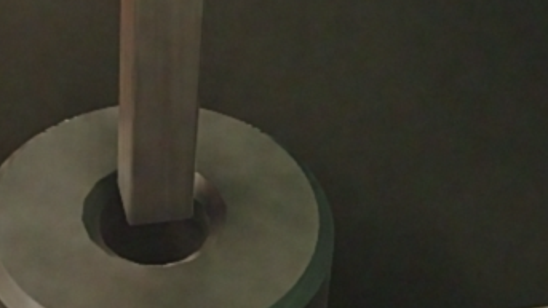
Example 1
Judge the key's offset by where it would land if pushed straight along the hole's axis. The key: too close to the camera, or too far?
Too far
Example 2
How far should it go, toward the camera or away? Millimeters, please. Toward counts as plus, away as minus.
+0.7 mm
